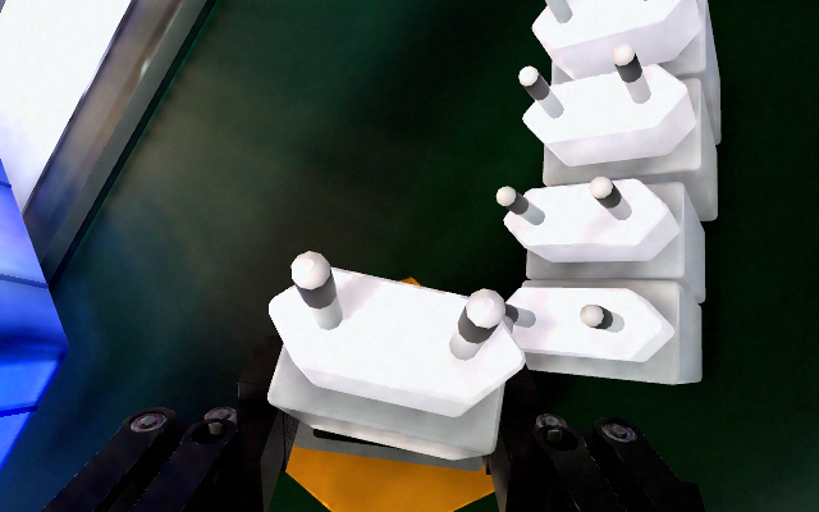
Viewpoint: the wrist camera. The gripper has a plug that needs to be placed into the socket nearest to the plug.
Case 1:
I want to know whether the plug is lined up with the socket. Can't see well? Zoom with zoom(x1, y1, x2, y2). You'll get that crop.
zoom(150, 40, 580, 470)
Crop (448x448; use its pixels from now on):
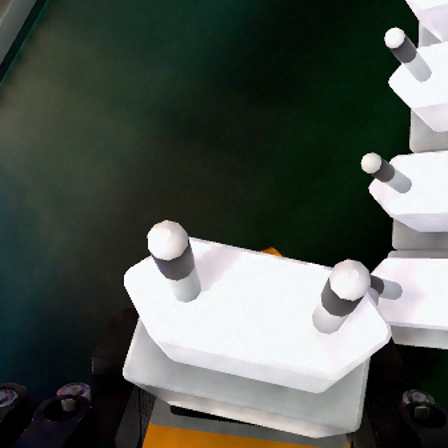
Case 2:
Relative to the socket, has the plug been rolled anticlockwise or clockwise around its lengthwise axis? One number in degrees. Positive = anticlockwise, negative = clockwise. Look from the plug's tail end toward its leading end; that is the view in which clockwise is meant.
-5
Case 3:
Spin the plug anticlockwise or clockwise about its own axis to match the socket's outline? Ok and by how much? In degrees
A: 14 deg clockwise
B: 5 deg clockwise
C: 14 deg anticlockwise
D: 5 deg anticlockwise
D
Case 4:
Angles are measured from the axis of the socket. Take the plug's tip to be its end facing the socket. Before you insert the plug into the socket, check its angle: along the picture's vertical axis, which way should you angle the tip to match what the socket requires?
Down
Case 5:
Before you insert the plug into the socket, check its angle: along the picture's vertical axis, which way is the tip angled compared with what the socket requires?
Up
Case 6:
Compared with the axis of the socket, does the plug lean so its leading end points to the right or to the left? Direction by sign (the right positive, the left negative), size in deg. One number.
+1
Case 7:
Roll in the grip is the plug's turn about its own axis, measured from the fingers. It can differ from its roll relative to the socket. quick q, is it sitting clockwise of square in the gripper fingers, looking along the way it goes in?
yes
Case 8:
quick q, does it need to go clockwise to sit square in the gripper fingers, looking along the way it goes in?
no
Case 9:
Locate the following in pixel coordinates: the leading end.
[253, 372]
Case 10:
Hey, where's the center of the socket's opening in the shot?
[255, 373]
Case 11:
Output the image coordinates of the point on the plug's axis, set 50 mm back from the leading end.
[255, 329]
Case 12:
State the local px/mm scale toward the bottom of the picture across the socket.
4.1
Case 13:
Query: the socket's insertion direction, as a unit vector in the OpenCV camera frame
[-0.05, 0.42, 0.91]
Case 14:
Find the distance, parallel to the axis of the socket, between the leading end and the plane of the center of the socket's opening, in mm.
Hard to tell when looking along the axis: about 0 to 12 mm. A look from the side would settle it.
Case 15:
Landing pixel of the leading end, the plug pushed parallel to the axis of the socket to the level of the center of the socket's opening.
[253, 375]
